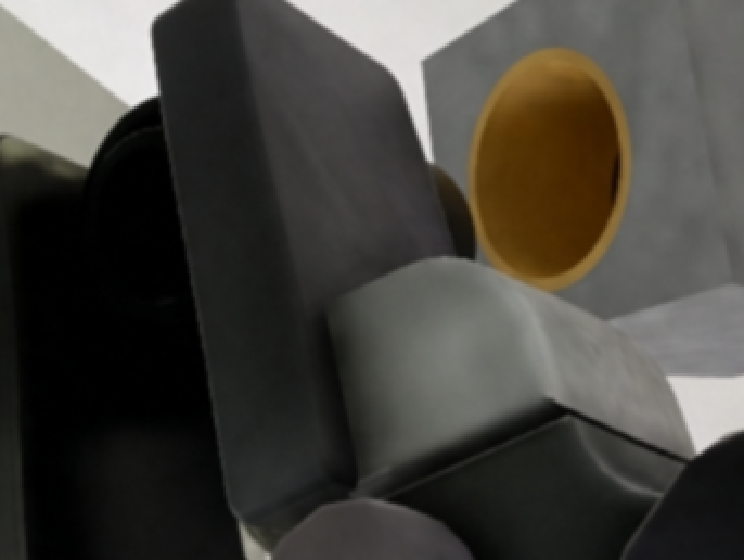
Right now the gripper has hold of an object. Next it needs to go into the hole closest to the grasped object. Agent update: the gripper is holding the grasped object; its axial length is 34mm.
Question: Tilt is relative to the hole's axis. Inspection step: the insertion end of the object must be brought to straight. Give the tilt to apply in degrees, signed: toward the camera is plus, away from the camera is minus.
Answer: 23°
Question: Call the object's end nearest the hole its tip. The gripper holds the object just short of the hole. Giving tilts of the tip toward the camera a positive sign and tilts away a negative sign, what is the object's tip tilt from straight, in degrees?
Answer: -23°
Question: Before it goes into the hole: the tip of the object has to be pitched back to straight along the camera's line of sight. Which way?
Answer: Toward the lens
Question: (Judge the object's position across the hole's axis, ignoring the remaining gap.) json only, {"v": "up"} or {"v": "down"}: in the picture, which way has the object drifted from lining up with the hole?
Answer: {"v": "down"}
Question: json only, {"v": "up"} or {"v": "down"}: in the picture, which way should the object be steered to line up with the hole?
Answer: {"v": "up"}
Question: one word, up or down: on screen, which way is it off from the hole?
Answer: down
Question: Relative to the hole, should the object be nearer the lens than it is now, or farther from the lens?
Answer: Farther
